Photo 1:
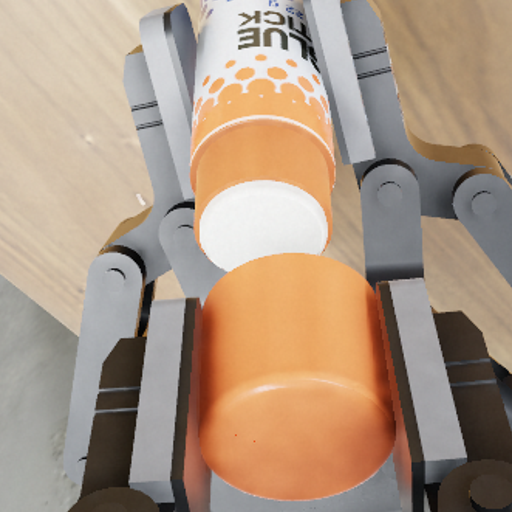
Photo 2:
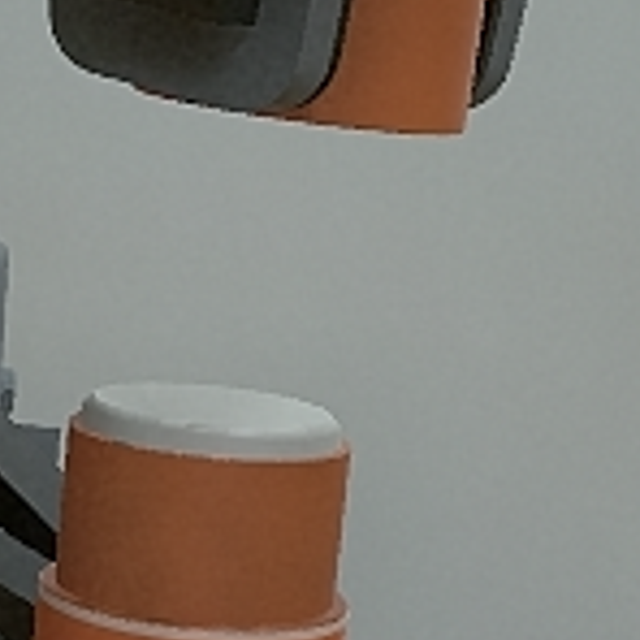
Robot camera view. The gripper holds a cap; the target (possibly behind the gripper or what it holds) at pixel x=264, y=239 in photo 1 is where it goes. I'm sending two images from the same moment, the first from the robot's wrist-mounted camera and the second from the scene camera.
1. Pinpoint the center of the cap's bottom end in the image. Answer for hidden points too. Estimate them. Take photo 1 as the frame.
[290, 318]

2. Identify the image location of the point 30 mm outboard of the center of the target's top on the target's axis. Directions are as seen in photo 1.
[268, 372]

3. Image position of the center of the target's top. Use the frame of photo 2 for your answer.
[211, 403]

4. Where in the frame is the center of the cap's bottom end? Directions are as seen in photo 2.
[297, 109]

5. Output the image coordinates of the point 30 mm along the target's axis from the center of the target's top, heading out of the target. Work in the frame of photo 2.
[244, 53]

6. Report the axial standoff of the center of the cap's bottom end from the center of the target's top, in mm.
26 mm

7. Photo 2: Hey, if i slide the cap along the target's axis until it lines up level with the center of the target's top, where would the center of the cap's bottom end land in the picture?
[266, 423]

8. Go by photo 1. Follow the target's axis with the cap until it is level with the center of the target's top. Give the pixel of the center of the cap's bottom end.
[284, 204]

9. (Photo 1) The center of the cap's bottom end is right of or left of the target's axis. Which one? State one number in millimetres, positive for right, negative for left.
4

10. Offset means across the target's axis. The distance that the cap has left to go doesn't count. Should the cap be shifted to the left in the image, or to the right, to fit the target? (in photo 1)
It should be shifted to the left.

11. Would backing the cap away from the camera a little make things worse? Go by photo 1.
No

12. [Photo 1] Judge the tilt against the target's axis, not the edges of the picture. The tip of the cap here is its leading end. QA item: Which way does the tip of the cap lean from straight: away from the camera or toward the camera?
The tip leans 3° away from the camera.

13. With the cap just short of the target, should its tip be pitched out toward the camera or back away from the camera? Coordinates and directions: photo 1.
Out toward the camera
